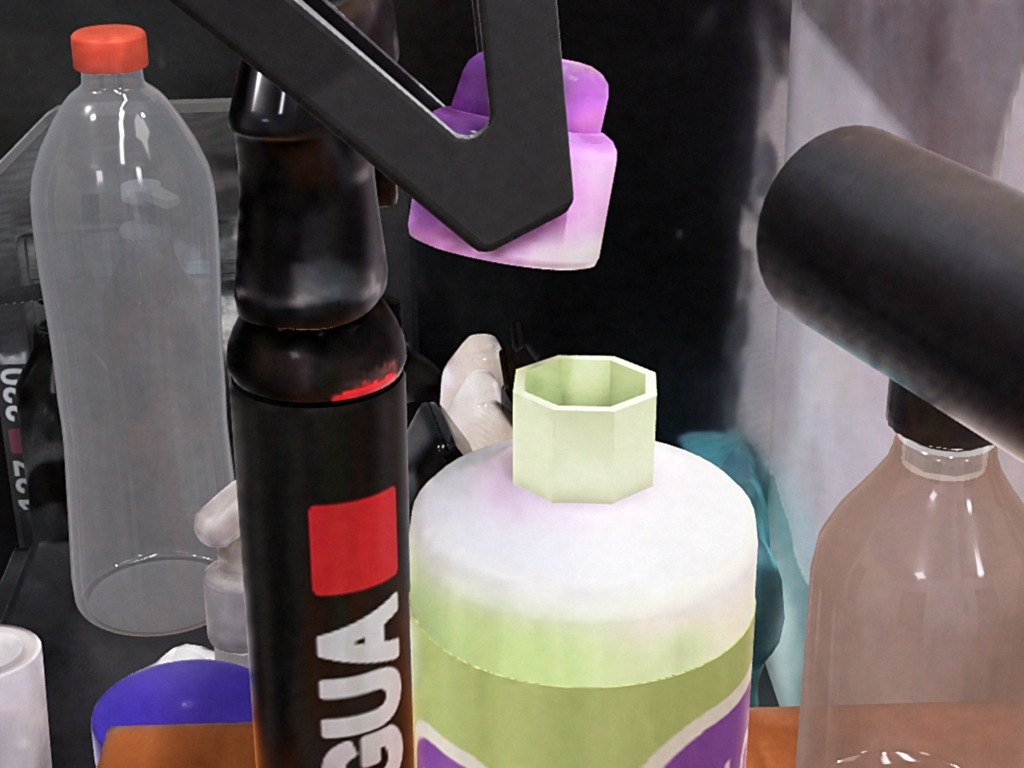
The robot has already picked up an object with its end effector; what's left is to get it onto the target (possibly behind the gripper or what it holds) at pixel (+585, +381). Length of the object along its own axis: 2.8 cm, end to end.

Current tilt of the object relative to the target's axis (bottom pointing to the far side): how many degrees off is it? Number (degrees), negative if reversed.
-11.1

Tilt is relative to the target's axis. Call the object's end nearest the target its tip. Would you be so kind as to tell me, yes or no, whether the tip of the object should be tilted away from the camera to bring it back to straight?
Yes

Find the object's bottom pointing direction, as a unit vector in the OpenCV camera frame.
[-0.17, 0.96, 0.21]

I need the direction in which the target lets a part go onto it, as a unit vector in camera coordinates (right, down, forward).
[0.00, 0.92, 0.40]

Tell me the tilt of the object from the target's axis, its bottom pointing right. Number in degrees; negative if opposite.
-9.6

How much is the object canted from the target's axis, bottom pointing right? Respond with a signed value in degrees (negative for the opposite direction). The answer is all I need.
-9.6

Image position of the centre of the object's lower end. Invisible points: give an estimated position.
(502, 250)

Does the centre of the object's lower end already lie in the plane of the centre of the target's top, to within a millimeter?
No

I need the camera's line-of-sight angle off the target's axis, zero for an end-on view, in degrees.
66.7

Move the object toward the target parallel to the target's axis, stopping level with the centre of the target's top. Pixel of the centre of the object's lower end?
(502, 382)

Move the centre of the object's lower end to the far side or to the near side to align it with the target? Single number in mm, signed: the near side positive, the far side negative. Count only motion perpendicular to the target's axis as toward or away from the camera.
-0.6
